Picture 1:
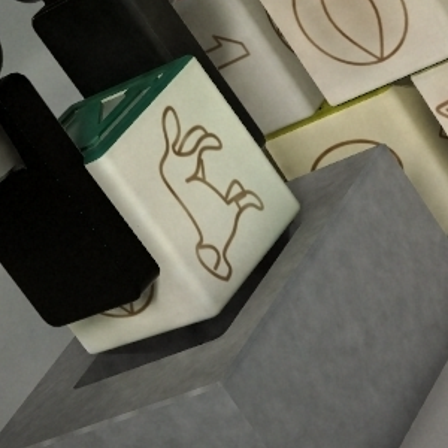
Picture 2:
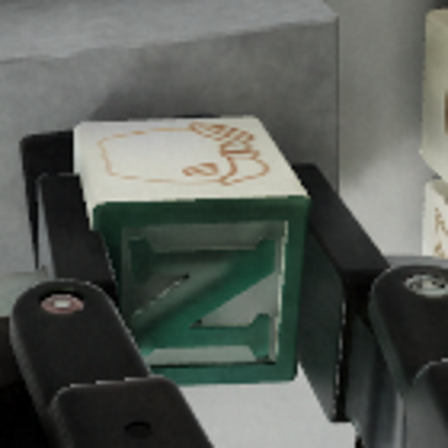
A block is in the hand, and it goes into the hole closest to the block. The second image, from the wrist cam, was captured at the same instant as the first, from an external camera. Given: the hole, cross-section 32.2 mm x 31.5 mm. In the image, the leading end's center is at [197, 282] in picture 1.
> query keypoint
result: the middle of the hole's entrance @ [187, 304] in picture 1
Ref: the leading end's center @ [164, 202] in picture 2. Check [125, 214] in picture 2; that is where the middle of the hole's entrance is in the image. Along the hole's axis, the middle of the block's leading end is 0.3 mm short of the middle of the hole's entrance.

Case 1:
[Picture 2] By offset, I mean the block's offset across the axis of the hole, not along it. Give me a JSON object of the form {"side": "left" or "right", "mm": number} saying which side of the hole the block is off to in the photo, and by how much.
{"side": "right", "mm": 6.5}
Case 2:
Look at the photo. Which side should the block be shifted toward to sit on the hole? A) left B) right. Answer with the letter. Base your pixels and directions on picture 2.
A
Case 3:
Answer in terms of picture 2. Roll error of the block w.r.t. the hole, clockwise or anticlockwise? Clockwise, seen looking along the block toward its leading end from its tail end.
clockwise
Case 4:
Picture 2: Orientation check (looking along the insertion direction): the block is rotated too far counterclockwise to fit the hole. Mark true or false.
False
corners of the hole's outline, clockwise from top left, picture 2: [18, 136], [217, 110], [226, 286], [41, 310]
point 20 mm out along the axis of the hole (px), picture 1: [115, 202]
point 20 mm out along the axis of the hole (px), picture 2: [144, 275]
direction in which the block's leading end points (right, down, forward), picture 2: [-0.03, -0.40, 0.92]
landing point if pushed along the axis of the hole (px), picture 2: [163, 201]
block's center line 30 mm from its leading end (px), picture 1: [88, 131]
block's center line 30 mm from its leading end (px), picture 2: [199, 298]
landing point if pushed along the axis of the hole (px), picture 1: [198, 284]
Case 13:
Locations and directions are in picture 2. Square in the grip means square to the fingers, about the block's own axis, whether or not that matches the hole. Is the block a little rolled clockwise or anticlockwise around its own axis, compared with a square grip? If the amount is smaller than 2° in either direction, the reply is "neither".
neither
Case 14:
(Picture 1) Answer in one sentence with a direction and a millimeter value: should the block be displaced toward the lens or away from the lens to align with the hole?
It should be displaced 5.6 mm toward the lens.
